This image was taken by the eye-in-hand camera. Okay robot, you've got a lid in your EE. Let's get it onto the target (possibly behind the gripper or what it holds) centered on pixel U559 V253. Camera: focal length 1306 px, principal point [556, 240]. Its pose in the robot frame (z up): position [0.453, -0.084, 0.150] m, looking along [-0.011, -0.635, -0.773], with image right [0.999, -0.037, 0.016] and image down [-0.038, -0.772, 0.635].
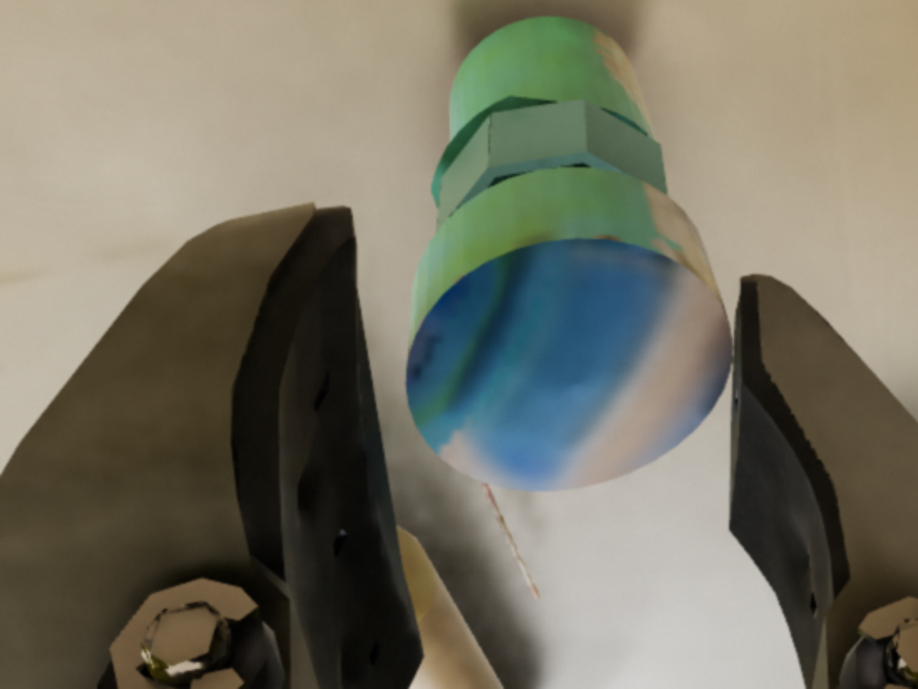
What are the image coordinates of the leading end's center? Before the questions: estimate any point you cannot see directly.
[559, 297]

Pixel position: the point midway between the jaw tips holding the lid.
[559, 300]

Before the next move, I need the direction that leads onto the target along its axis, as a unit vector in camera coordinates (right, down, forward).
[-0.02, -0.63, 0.77]

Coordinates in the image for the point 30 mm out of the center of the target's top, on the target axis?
[564, 455]

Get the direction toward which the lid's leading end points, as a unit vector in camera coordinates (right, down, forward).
[-0.02, -0.56, 0.83]

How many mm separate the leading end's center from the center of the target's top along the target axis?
12 mm

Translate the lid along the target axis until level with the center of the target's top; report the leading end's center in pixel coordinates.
[557, 222]

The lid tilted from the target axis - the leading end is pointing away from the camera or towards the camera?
Away

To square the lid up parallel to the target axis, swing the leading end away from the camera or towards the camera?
Towards

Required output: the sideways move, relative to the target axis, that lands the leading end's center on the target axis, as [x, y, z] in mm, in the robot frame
[0.1, -4.5, 0.0]

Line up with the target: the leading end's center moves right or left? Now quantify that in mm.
0 mm

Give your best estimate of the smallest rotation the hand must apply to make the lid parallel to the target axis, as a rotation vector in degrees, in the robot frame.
[6, 0, 0]

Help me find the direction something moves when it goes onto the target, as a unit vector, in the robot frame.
[0.00, 0.00, -1.00]

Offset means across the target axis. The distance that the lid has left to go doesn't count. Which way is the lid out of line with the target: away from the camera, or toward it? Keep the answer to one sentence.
It is out of line toward the camera.

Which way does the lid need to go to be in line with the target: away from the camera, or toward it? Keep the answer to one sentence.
It needs to go away from the camera.

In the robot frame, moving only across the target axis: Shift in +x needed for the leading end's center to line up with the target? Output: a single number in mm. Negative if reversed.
0
